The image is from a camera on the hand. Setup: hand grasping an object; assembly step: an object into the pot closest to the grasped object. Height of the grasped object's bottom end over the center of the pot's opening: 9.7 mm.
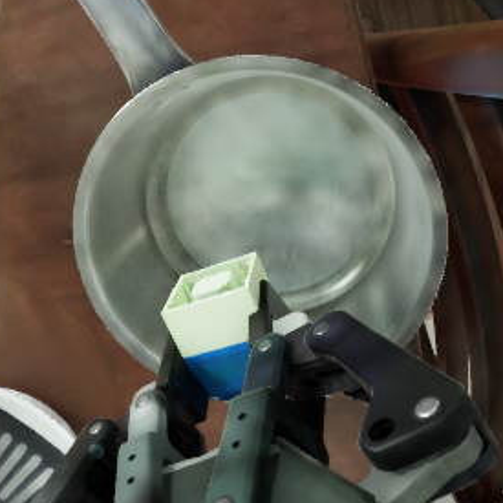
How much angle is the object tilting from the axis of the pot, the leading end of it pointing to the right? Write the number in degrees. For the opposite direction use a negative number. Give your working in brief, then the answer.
Leading end at x=236, y=305
30 mm back along its center line: x=226, y=344
If it were straight, that would be at x=224, y=344
The difference has a component of 1.2 px to the right
At about 2.92 px/mm, that's 1.2 / 2.92 = 0.4 mm
Its tail end leans asin(0.4 / 30) = 1° that way, so its leading end points to the left
Answer: -1
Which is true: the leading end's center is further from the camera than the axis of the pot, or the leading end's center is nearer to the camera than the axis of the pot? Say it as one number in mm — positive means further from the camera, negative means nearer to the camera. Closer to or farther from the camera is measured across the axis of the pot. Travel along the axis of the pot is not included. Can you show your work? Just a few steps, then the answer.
Leading end at x=236, y=305, pot at x=254, y=251
Gap along the axis ≈ 9.7 mm
Pushed straight in, it lands at x=240, y=295
Its miss has a component of 45.4 px further from the camera
Scale that way ≈ 2.24 px/mm
Offset = 45.4 / 2.24 = 20.3 mm
Answer: +20.3
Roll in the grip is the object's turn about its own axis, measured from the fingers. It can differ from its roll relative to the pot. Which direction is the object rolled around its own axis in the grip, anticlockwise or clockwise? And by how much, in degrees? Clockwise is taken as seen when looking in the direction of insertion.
Clockwise, 11°
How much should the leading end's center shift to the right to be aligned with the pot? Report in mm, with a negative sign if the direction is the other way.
+0.6
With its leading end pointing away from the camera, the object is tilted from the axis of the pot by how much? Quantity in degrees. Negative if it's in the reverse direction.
0
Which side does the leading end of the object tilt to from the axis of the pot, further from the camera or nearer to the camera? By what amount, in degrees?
0°
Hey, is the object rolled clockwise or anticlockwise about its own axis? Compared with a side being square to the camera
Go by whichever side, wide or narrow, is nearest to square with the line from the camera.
Anticlockwise
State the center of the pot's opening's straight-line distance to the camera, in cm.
22.3 cm
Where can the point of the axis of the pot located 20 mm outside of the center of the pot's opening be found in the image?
x=248, y=272
